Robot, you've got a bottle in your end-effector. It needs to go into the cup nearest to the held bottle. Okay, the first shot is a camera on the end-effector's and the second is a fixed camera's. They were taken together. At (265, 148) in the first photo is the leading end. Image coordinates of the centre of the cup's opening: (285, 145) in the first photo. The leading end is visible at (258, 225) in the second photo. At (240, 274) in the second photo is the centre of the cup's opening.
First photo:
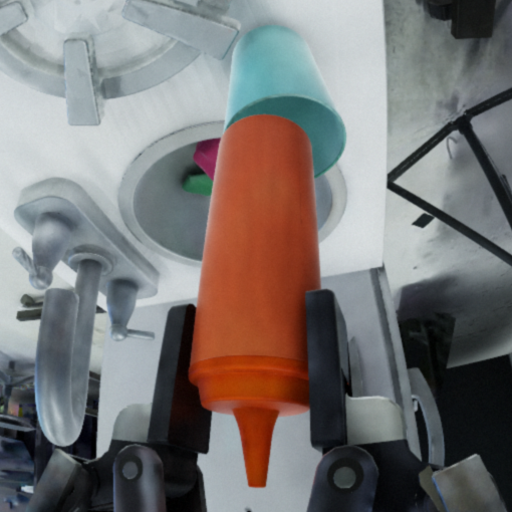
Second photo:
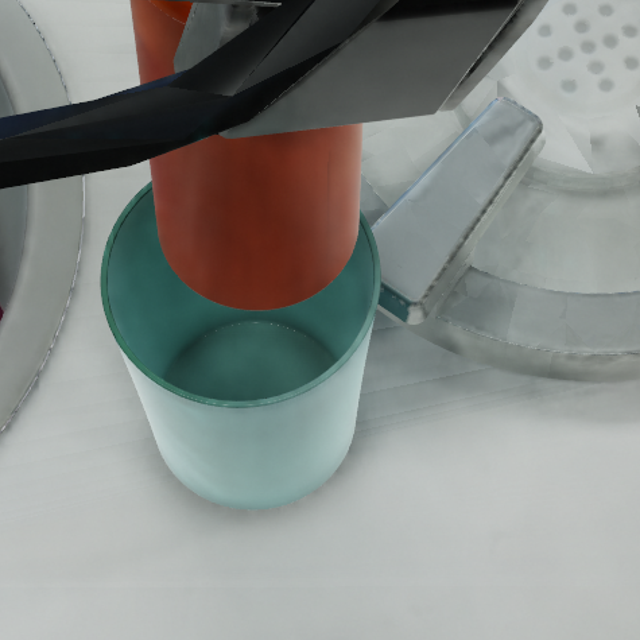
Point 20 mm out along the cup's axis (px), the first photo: (290, 183)
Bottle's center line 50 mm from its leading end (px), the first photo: (261, 267)
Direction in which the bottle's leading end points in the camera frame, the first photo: [0.03, -0.86, 0.51]
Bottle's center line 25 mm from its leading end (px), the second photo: (255, 147)
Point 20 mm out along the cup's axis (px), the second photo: (235, 225)
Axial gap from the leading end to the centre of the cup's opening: 4.0 mm
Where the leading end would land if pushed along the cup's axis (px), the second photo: (259, 235)
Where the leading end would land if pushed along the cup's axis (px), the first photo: (264, 141)

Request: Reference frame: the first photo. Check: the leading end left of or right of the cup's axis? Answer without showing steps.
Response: Left

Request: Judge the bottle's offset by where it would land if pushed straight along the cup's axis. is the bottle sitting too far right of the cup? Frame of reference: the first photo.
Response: no

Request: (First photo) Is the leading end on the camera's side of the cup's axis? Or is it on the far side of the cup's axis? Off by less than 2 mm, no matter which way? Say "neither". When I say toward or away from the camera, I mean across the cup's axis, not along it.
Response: Camera's side

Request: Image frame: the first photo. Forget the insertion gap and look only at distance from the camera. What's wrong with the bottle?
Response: Too close to the camera.

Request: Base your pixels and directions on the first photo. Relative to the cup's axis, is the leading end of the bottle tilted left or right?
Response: Right
